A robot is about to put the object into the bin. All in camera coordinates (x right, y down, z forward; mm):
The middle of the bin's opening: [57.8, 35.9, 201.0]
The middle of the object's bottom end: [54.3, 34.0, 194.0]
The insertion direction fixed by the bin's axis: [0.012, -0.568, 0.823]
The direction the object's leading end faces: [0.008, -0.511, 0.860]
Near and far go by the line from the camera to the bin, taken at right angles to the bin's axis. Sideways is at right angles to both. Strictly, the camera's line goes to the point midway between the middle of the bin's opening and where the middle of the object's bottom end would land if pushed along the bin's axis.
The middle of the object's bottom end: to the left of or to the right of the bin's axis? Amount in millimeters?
Left, 1.2 mm

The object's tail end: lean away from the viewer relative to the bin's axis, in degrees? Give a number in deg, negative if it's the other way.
-4

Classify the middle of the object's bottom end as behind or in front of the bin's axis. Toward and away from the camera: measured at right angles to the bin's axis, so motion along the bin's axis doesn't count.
In front

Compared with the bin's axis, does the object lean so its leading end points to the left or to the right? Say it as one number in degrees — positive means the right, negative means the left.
-2
